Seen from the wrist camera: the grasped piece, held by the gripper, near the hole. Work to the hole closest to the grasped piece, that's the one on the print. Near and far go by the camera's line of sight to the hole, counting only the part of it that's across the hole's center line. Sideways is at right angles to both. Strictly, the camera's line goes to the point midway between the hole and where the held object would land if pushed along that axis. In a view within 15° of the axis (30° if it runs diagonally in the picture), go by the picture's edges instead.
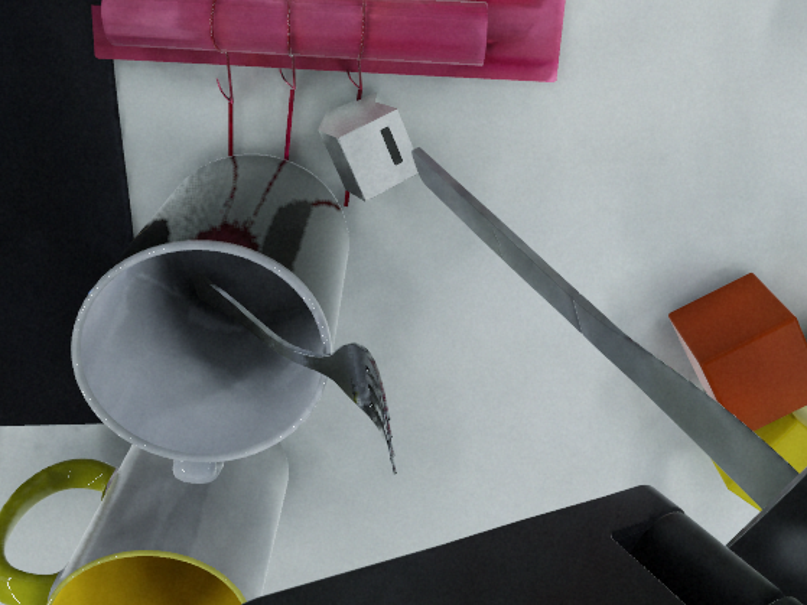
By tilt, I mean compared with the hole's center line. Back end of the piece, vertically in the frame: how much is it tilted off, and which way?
9.2°, down
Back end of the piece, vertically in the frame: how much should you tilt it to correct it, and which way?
9.2°, up
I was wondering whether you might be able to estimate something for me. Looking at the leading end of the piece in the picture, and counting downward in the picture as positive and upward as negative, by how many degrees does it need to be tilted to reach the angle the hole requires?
+9.2°
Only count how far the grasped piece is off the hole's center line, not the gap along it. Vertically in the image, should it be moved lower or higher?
Higher
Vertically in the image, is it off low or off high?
Low
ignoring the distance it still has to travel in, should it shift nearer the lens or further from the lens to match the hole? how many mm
further from the lens, 1.1 mm
